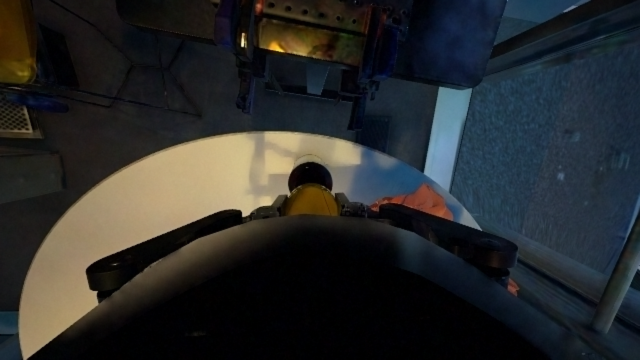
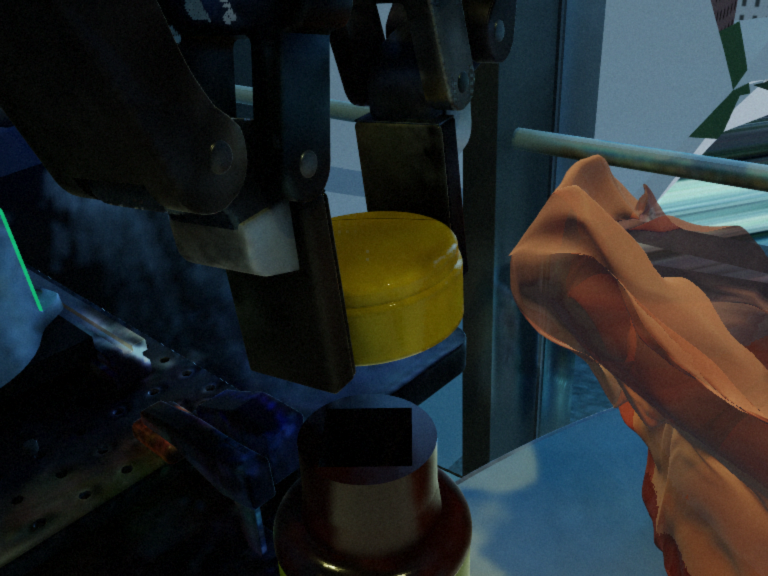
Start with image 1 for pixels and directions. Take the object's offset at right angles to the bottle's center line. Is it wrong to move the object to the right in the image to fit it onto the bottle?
No
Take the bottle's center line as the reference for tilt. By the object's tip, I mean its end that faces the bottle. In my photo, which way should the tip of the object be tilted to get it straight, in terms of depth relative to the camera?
Toward the camera
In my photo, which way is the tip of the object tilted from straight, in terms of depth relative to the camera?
Away from the camera
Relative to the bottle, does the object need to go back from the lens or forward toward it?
Forward toward the lens, 2.7 mm.
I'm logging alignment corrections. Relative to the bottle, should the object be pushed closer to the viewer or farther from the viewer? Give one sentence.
It should be pushed closer to the viewer.
